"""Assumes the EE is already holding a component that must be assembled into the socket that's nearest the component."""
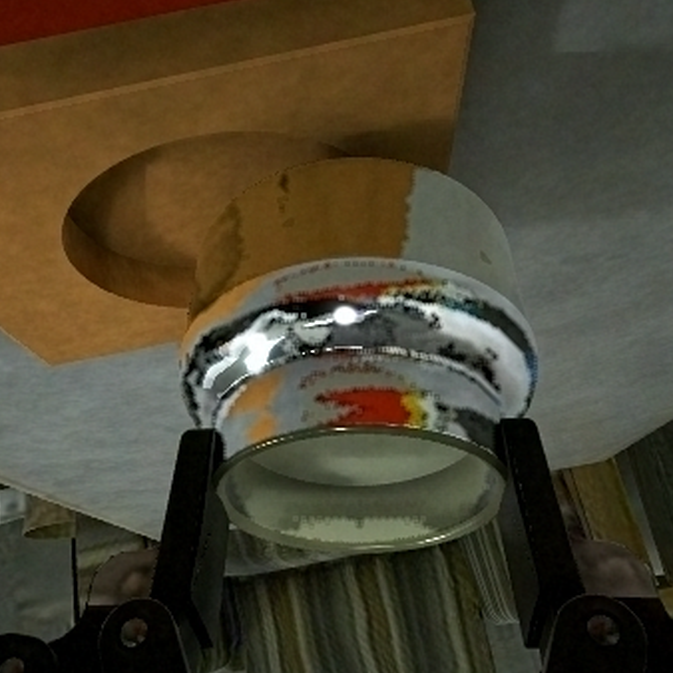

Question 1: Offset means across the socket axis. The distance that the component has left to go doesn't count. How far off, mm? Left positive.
-29.9 mm
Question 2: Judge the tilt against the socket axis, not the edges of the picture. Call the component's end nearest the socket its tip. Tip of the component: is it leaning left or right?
Right.
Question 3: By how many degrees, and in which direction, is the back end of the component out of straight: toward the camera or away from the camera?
15°, toward the camera
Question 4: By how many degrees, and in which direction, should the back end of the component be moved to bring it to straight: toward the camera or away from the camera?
15°, away from the camera
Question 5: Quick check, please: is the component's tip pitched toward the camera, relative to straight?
No
